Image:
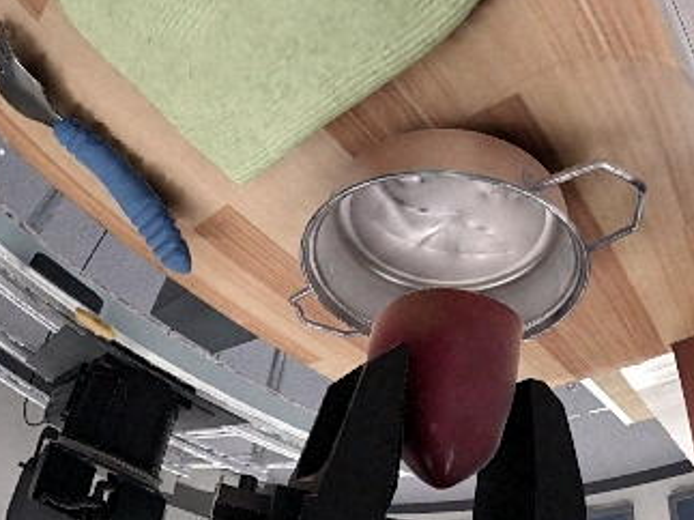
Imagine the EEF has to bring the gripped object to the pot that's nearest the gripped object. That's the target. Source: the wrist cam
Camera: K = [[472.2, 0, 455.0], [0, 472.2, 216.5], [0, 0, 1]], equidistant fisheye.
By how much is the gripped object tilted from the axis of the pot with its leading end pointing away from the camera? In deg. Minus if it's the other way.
0

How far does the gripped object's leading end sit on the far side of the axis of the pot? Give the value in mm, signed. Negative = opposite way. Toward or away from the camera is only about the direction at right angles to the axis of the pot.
-16.0

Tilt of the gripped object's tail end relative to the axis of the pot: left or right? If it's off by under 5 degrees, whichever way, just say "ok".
ok
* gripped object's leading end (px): (446, 330)
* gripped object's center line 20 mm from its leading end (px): (445, 397)
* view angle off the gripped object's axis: 59 degrees
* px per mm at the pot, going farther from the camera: 1.8
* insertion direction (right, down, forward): [0.03, -0.71, 0.70]
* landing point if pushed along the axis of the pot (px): (450, 254)
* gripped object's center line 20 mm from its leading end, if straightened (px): (443, 397)
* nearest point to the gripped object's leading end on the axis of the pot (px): (438, 356)
